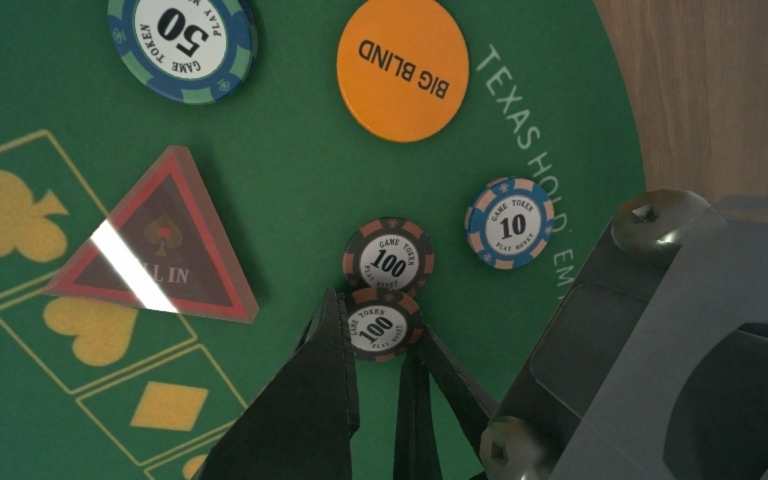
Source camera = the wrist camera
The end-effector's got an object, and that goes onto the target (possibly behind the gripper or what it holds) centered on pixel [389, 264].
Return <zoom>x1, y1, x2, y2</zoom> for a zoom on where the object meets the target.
<zoom>220, 140, 540, 460</zoom>
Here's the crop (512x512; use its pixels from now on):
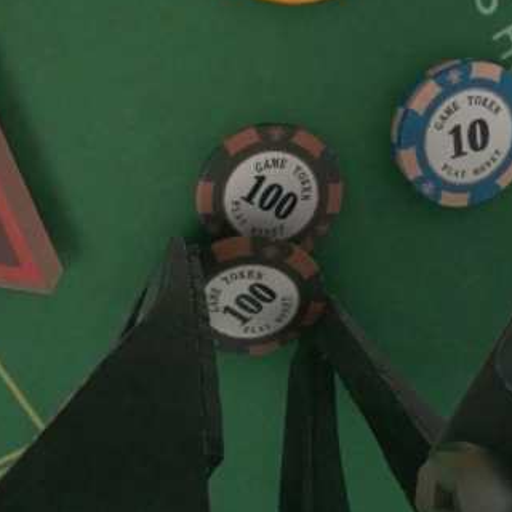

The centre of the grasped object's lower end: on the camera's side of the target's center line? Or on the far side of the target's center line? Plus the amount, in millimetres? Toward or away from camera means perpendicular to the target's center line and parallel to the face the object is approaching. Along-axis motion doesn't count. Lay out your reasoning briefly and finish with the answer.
Leading end at (249, 294), target at (271, 198)
Gap along the axis ≈ 5.9 mm
Pushed straight on, it lands at (246, 282)
Its miss has a component of 69.8 px away from the camera
Scale that way ≈ 3.35 px/mm
Offset = 69.8 / 3.35 = 20.8 mm
Final answer: far side, 20.8 mm

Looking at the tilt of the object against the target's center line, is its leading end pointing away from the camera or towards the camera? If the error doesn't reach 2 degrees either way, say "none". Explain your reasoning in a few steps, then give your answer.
If it were straight, the object would be seen about 32° from end-on
It's seen about 44° from end-on
Its tail end leans 44 - 32 = 12° away from the camera, so its leading end points towards the camera
Final answer: towards

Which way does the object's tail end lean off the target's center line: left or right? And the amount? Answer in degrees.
left, 9 degrees

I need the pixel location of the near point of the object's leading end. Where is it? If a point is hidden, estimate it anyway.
(223, 238)

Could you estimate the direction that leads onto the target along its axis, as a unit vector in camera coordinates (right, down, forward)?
[-0.16, -0.25, 0.95]
